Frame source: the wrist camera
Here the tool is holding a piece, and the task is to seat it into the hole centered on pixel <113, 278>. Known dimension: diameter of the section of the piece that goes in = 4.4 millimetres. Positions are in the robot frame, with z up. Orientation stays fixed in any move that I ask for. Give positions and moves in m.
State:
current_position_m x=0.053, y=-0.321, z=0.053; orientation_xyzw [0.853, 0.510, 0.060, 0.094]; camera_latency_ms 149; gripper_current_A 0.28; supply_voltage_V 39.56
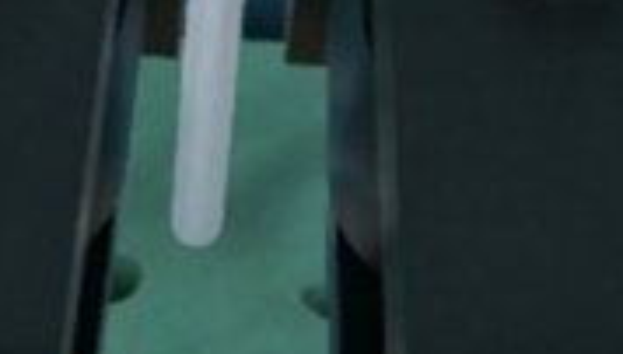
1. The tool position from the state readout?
x=0.053, y=-0.321, z=0.053
